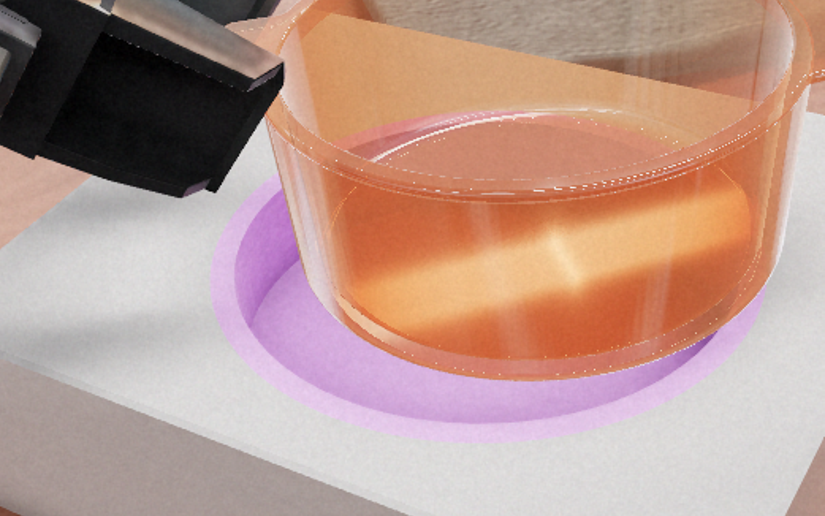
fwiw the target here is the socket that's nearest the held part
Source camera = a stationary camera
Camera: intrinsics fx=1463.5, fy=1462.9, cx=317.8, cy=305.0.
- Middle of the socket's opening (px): [482, 252]
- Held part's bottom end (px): [535, 234]
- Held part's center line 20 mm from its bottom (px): [531, 135]
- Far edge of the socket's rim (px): [483, 122]
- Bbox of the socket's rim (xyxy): [234, 122, 739, 423]
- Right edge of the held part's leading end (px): [776, 222]
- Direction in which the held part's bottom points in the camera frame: [0.13, 0.79, 0.61]
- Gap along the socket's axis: 1.6 mm
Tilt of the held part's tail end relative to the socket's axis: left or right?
Left
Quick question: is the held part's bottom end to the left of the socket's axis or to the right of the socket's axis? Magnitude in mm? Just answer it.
9.3 mm right
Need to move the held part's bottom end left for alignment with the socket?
Yes
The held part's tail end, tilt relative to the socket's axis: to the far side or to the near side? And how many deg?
0°
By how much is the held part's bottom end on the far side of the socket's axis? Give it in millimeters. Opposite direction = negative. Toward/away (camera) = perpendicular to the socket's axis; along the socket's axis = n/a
3.0
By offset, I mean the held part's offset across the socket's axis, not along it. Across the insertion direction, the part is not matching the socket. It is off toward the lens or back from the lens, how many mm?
Back from the lens, 3.0 mm.
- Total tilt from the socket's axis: 2°
